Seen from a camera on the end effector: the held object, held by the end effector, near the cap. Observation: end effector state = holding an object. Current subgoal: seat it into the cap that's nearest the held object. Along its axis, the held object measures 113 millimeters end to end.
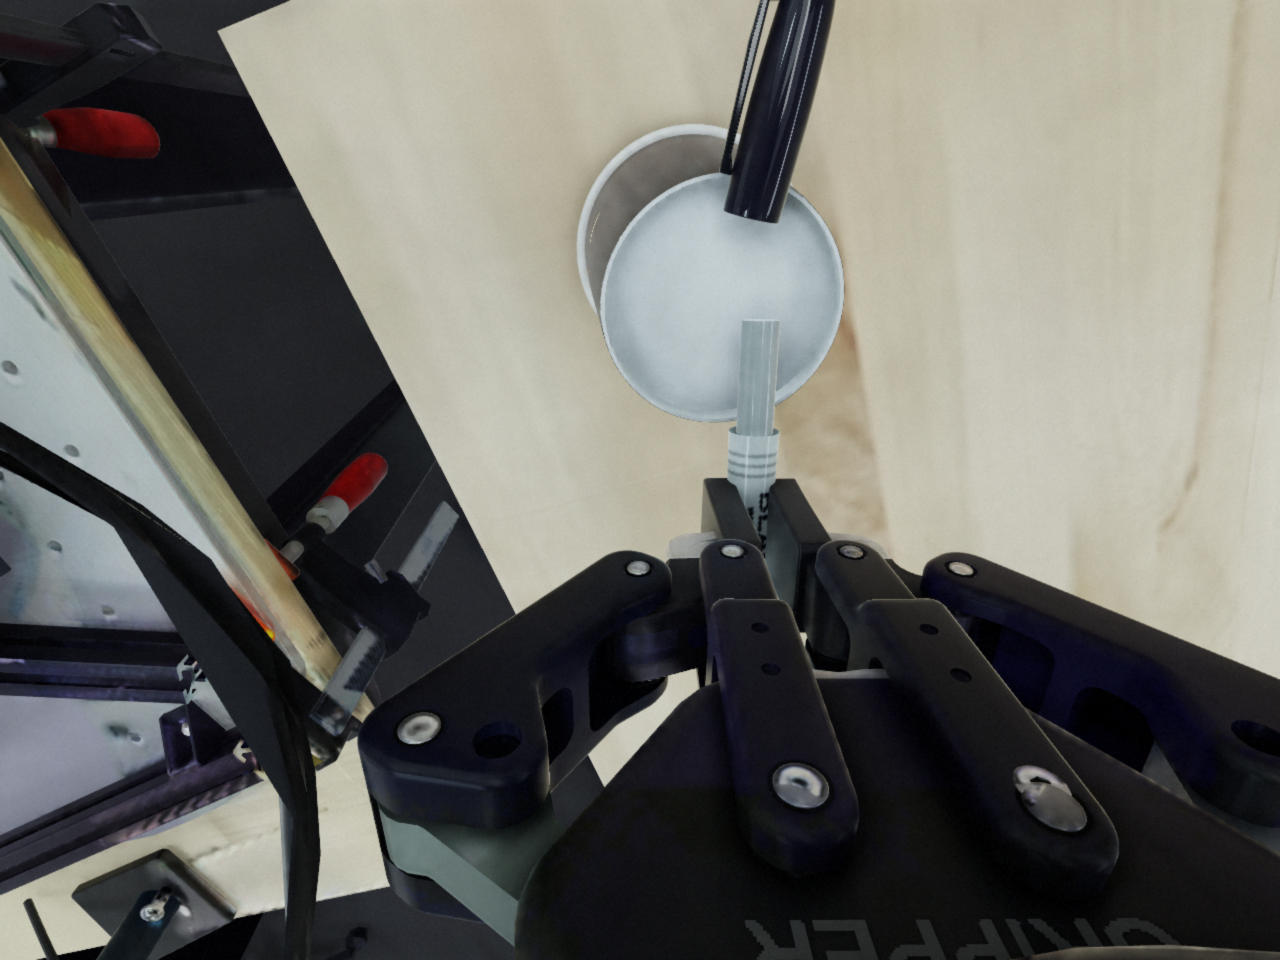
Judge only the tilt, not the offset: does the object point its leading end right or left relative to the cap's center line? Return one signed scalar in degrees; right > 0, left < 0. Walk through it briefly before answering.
Leading end at [760, 320]
30 mm back along its center line: [753, 444]
If it were straight, that would be at [726, 435]
The difference has a component of 27.3 px right
At about 4.01 px/mm, that's 27.3 / 4.01 = 6.8 mm
Its tail end leans asin(6.8 / 30) = 13° that way, so its leading end points left
Answer: -13

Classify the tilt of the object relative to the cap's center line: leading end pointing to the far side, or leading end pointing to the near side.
Far side

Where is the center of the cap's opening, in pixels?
[750, 217]

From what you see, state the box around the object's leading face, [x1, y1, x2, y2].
[741, 319, 780, 321]

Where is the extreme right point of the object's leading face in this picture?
[780, 320]

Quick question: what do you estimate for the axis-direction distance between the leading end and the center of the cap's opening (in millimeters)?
20.8 mm

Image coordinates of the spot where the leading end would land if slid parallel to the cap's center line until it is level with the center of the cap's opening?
[788, 227]
